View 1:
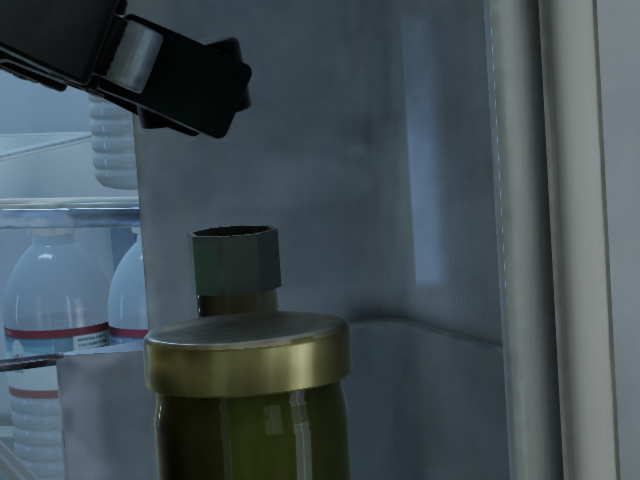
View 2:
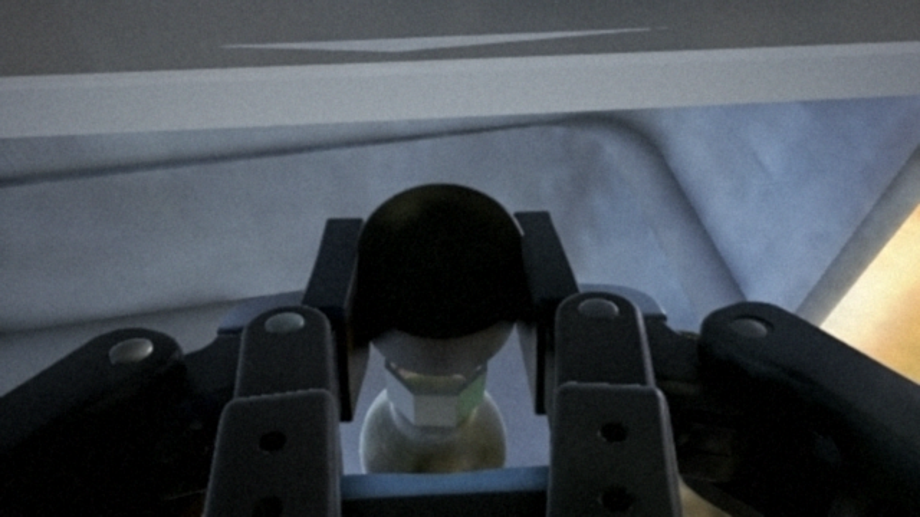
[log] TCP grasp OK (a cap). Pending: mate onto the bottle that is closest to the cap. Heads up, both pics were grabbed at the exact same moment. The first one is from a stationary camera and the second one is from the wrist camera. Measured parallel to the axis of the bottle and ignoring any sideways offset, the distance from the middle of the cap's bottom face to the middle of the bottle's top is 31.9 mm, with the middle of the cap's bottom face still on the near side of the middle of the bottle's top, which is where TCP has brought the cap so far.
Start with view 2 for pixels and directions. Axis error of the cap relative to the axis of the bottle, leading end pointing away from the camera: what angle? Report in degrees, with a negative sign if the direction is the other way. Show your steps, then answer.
If it were straight, the cap would be seen about 33° from end-on
It's seen about 26° from end-on
Its top leans 33 - 26 = 7° closer to the camera, so its leading end points farther from the camera
Answer: 7
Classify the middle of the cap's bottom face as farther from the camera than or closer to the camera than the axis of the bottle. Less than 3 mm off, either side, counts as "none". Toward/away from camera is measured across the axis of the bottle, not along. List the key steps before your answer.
View 2: leading end at (439, 302), bottle at (436, 349)
View 1: leading end at (196, 117), bottle at (231, 230)
Let g be the gap along the axis, d the offset away from view 2's camera, and s the offset to the right in view 2
s ≈ 0.5 mm
In view 2 it looks 9.1 mm out along the axis: 0.5 g + 0.87 d = 9.1
In view 1 it looks 31.5 mm out along the axis: 0.99 g + 0.02 d - 0.11 s = 31.5
Solving: g = 32.0 mm, d = -8.0 mm
Answer: closer
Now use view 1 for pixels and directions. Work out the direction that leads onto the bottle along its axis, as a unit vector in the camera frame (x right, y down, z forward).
[0.06, 0.99, 0.12]
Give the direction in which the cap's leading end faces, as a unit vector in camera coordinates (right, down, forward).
[0.18, 0.97, 0.14]
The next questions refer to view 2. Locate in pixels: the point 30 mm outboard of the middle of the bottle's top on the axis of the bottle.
(437, 275)
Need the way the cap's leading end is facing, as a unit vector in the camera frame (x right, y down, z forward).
[-0.03, 0.49, 0.87]
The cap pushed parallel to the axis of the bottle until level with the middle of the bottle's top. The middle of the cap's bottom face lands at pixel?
(438, 379)
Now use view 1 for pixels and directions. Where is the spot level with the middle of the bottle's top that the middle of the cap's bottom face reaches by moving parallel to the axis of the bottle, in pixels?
(204, 232)
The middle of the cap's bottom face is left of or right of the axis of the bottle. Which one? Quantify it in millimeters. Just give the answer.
7.7 mm left
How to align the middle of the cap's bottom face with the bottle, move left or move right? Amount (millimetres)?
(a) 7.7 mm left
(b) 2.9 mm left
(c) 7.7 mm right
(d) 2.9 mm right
c
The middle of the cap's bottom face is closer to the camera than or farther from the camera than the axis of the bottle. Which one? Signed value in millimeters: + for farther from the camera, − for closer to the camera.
-1.7
